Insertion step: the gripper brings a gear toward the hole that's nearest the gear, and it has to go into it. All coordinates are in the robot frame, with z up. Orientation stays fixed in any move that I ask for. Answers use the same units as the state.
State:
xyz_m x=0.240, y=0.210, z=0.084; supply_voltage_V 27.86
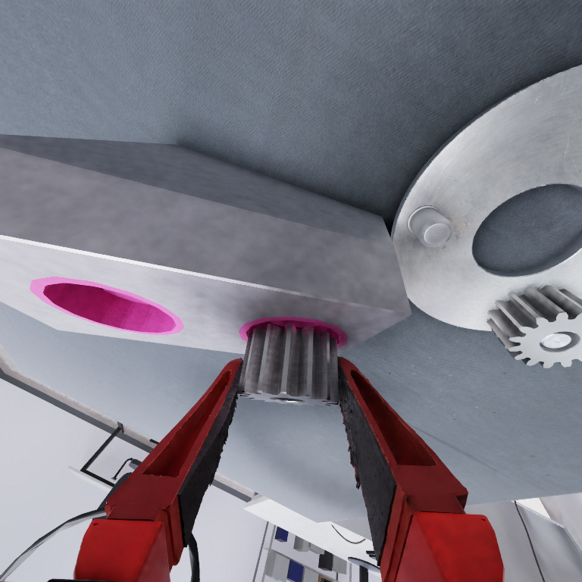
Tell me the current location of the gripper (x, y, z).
x=0.240, y=0.210, z=0.084
